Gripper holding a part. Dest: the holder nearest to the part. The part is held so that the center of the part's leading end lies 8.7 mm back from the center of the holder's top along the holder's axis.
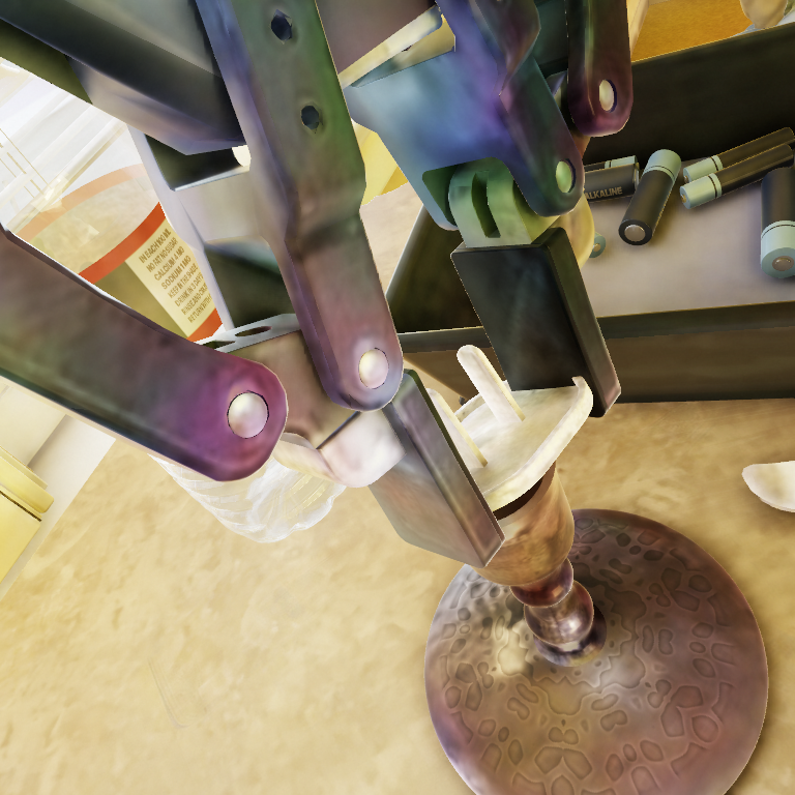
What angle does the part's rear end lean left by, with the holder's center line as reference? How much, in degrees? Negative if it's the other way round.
7
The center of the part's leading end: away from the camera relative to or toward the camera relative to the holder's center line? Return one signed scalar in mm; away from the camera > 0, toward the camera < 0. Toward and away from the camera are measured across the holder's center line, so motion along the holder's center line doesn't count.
-4
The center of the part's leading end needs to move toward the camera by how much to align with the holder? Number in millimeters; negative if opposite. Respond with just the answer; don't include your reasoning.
-4
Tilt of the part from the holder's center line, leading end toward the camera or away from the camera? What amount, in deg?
Toward, 23°
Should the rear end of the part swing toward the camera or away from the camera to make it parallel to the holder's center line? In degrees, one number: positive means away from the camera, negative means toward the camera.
-23
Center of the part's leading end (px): (498, 447)
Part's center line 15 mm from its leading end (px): (456, 385)
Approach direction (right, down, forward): [0.38, 0.64, 0.66]
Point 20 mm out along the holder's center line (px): (449, 405)
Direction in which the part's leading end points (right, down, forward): [0.55, 0.77, 0.31]
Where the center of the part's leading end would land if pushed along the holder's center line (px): (510, 474)
